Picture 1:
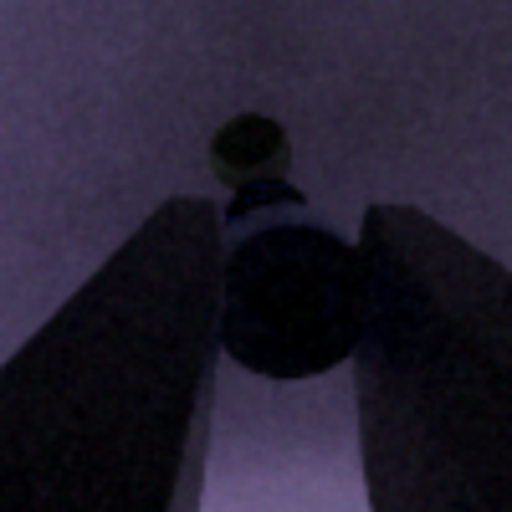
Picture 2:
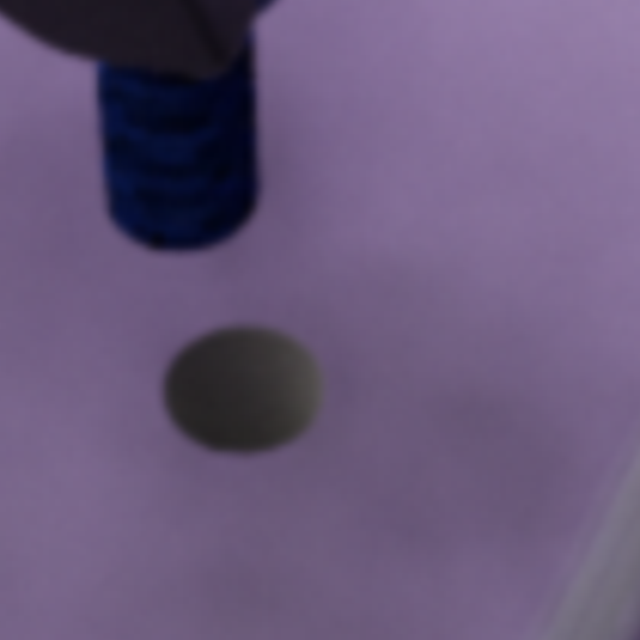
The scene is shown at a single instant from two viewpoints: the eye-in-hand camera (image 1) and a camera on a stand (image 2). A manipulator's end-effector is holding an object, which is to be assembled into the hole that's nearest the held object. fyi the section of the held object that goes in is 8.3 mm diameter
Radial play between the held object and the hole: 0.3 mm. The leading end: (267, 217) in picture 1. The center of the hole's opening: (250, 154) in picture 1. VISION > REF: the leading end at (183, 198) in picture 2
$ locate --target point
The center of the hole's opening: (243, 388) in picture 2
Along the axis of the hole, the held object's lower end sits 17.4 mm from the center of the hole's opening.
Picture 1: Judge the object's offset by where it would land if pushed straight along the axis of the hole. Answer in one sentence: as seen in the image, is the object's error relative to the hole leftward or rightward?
Its error is rightward.
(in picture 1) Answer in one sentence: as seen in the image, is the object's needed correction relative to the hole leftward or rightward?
Its needed correction is leftward.
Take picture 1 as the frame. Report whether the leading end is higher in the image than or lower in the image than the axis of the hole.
lower
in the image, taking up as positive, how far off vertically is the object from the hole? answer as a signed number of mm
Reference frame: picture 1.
-3 mm
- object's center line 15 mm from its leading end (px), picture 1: (276, 258)
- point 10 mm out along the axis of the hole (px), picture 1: (254, 174)
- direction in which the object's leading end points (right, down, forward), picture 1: [0.08, -0.06, 1.00]
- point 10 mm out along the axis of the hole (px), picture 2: (238, 281)
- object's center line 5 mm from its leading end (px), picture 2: (180, 140)
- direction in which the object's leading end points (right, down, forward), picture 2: [-0.11, 0.59, 0.80]
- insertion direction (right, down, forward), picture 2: [-0.11, 0.59, 0.80]
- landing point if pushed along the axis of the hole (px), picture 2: (195, 388)
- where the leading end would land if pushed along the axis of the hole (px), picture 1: (258, 177)
